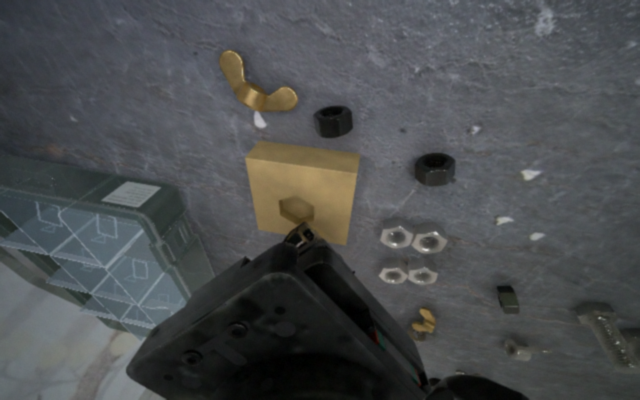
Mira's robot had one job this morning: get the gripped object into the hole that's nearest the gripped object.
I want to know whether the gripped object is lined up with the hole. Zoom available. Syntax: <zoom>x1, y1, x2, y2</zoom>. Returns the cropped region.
<zoom>250, 170, 360, 280</zoom>
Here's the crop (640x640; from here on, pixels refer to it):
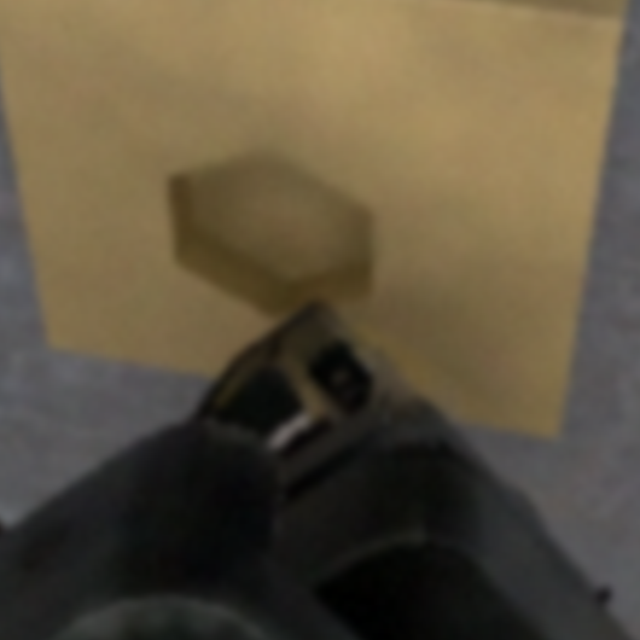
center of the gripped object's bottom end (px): (361, 403)
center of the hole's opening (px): (271, 238)
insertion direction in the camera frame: [0.20, -0.64, 0.74]
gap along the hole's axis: 16 mm
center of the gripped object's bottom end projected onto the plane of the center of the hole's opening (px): (388, 309)
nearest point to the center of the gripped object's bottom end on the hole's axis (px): (234, 329)
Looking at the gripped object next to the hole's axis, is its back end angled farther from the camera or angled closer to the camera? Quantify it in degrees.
closer, 8°
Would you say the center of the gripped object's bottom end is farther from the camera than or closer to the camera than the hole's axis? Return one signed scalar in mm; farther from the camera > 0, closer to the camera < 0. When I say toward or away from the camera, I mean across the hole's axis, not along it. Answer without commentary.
5
